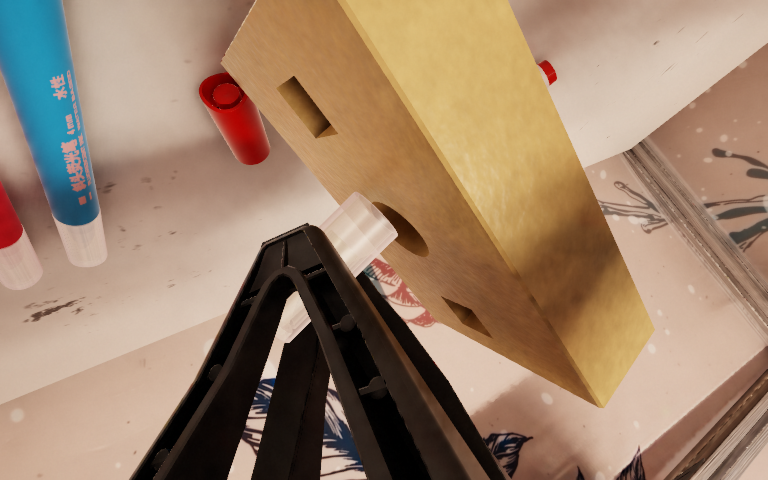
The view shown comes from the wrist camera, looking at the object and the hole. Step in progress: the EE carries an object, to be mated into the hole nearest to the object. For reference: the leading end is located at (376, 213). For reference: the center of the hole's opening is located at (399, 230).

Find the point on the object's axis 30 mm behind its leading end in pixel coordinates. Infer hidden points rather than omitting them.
(287, 301)
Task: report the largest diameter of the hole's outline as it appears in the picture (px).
77 px
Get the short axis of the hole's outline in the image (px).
23 px
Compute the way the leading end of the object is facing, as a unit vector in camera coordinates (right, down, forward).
[0.70, -0.70, 0.10]
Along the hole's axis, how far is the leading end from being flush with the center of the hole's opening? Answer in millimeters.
1.7 mm
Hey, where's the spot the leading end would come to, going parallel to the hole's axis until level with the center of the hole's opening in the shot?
(380, 209)
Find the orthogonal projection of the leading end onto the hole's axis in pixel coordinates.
(394, 234)
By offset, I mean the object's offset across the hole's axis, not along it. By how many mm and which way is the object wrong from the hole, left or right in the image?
6.9 mm left
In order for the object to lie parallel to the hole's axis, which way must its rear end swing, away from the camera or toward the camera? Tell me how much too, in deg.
toward, 9 deg
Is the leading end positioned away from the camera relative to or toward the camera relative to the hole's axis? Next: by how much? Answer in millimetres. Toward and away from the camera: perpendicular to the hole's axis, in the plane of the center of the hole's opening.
toward, 2.1 mm
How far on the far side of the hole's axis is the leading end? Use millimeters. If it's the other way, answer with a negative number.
-2.1
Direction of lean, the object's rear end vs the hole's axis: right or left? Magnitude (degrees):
left, 1 deg
